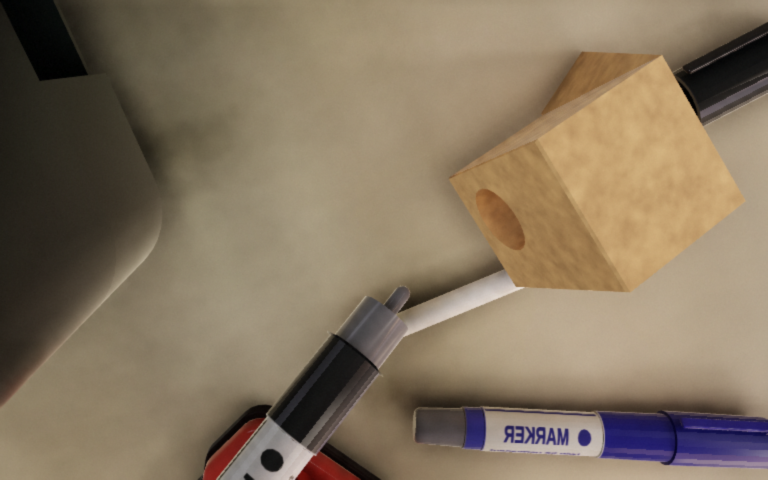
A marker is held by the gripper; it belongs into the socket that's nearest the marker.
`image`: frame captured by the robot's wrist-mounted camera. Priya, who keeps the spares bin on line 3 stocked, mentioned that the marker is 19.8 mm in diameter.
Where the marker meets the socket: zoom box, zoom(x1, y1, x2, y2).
zoom(90, 30, 540, 480)
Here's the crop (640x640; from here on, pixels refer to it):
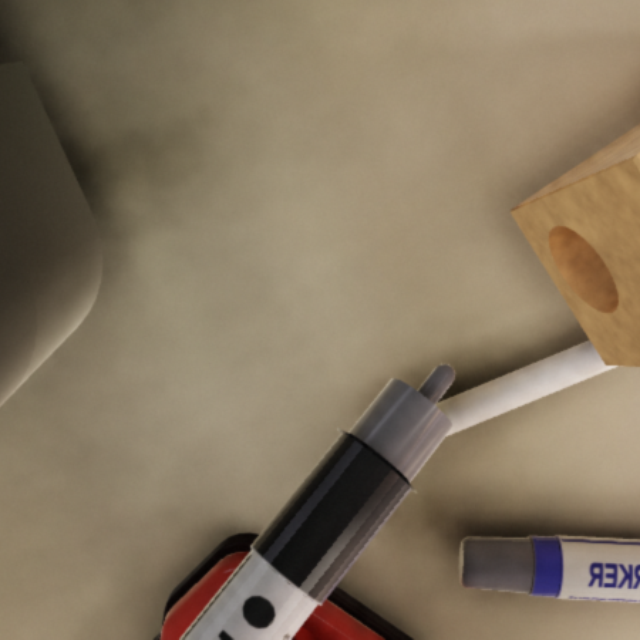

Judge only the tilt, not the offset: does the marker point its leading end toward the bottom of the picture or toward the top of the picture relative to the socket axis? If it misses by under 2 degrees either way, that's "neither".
Up

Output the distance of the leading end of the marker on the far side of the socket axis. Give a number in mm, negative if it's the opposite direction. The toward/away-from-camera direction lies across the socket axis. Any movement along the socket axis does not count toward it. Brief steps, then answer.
Leading end at [451, 366], socket at [582, 269]
Gap along the axis ≈ 32.3 mm
Pushed straight in, it lands at [573, 279]
Its miss has a component of 12.8 px to the far side
Scale that way ≈ 1.92 px/mm
Offset = 12.8 / 1.92 = 6.7 mm
Final answer: +6.7

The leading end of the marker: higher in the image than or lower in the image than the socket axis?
Lower

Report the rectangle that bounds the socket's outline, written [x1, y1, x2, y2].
[548, 225, 618, 313]

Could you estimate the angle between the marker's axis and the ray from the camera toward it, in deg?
77

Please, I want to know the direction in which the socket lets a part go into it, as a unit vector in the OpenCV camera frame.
[0.81, -0.54, 0.23]

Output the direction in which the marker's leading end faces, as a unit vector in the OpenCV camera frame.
[0.61, -0.75, 0.26]

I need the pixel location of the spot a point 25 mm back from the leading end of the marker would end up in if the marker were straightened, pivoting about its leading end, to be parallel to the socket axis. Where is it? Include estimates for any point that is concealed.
[348, 438]

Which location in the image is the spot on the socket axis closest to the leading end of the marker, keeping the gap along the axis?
[455, 359]
